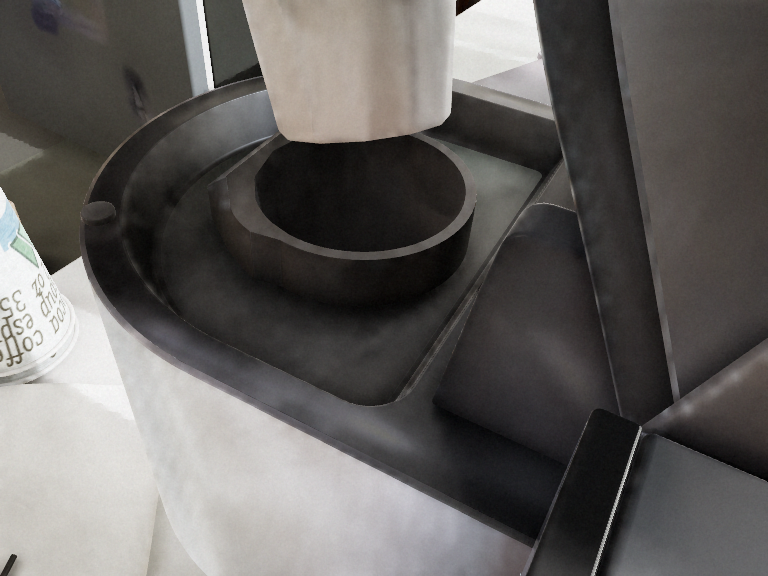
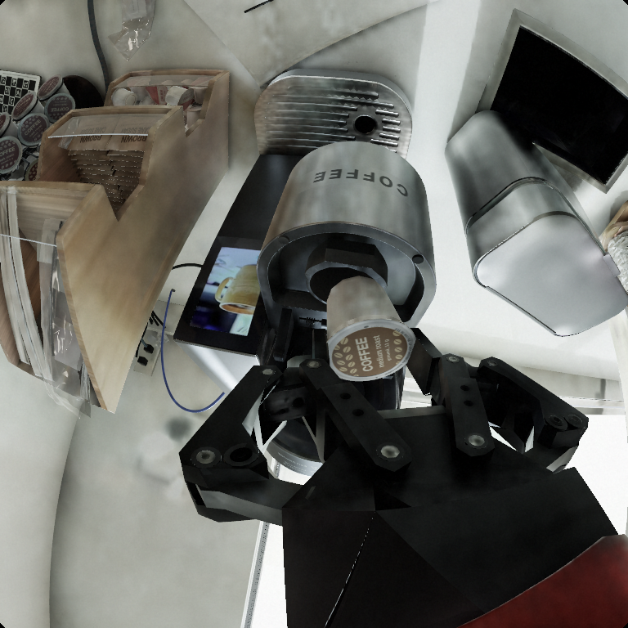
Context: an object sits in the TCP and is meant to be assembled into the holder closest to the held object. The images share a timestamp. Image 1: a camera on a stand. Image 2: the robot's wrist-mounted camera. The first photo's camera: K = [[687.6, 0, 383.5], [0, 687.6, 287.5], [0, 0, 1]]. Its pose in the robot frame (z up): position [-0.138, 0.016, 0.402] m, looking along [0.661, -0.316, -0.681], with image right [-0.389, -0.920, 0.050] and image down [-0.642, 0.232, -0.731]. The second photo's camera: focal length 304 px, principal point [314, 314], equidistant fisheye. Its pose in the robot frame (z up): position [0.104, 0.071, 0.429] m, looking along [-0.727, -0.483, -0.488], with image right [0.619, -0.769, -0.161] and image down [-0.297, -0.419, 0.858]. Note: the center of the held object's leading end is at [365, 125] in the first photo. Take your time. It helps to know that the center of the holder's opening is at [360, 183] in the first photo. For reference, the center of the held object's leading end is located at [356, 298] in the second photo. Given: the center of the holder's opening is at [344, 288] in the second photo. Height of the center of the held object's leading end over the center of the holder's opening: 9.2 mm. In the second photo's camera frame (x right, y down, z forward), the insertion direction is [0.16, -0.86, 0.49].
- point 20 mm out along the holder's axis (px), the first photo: [363, 100]
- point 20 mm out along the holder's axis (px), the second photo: [341, 314]
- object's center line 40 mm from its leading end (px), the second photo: [368, 348]
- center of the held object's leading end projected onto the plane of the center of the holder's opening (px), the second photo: [357, 286]
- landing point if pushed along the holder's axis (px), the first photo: [363, 161]
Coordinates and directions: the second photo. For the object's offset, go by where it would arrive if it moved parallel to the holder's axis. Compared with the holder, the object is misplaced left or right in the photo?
Right
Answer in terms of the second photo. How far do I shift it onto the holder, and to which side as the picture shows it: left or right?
8.2 mm to the left
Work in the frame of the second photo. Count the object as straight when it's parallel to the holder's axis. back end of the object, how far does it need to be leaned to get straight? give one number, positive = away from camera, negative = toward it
+16°
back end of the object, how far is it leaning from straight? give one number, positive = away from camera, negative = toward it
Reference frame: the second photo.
-16°
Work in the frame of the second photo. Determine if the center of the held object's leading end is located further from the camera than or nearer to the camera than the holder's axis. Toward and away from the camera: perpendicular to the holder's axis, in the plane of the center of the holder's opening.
nearer
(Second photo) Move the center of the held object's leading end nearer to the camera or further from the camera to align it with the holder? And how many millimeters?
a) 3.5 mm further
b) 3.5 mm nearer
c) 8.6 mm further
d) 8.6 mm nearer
a
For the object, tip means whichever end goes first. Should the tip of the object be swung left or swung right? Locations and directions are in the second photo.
It should be swung right.
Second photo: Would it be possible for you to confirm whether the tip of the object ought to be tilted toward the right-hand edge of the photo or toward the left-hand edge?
It ought to be tilted toward the right-hand edge.
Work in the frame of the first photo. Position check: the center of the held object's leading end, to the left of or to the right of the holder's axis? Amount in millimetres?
right, 0.5 mm
